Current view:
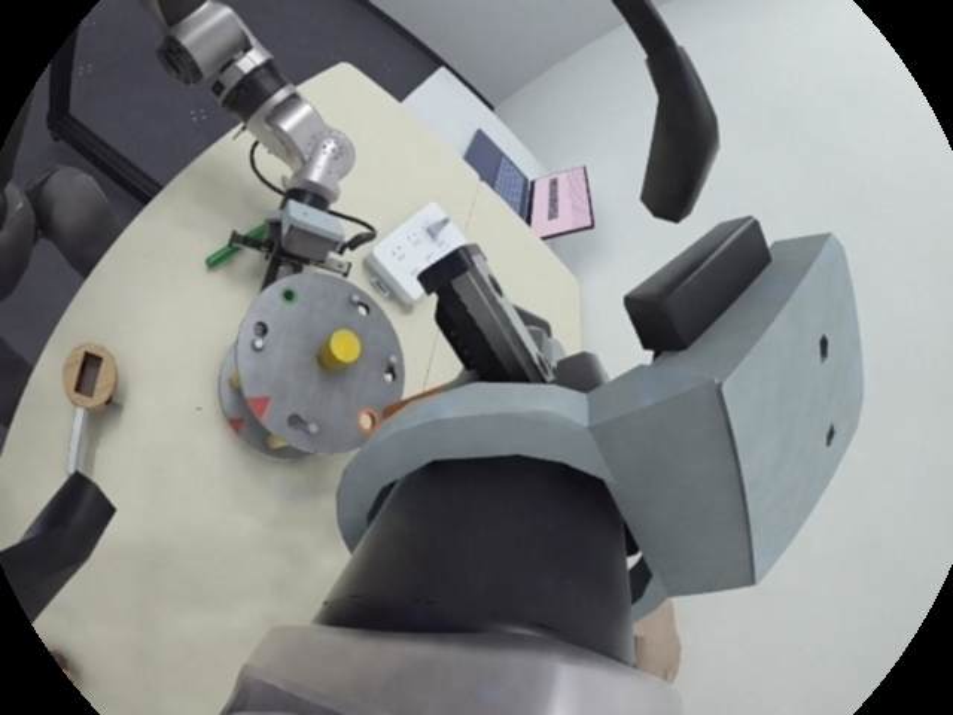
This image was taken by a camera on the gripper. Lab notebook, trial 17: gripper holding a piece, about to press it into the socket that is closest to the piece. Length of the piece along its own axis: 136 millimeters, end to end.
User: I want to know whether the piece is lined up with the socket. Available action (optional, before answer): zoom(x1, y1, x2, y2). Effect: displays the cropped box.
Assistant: zoom(290, 360, 440, 510)
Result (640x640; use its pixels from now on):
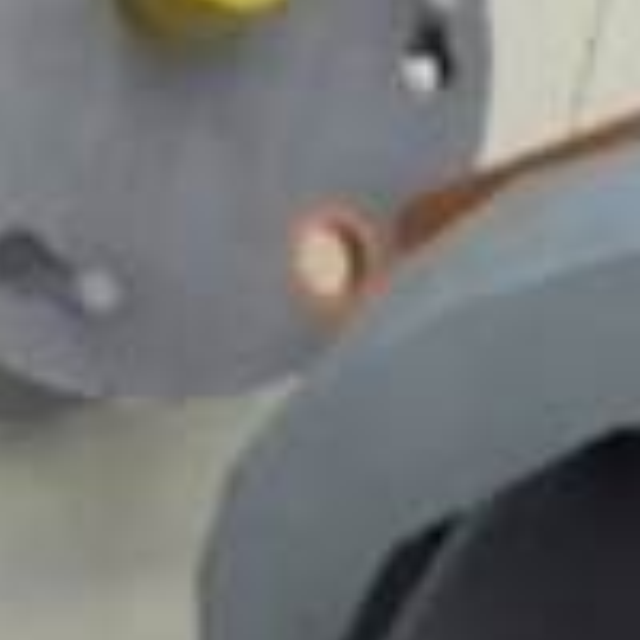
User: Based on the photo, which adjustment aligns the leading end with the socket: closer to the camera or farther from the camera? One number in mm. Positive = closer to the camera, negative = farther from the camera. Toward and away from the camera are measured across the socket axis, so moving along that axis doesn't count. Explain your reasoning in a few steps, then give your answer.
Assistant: Leading end at [415, 235], socket at [333, 258]
Gap along the axis ≈ 19.6 mm
Pushed straight in, it lands at [354, 252]
Its miss has a component of 21.9 px farther from the camera
Scale that way ≈ 5.02 px/mm
Offset = 21.9 / 5.02 = 4.4 mm
Answer: 4.4
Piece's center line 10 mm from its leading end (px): [448, 223]
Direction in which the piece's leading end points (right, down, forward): [-0.71, 0.30, 0.64]
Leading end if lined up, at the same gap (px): [393, 240]
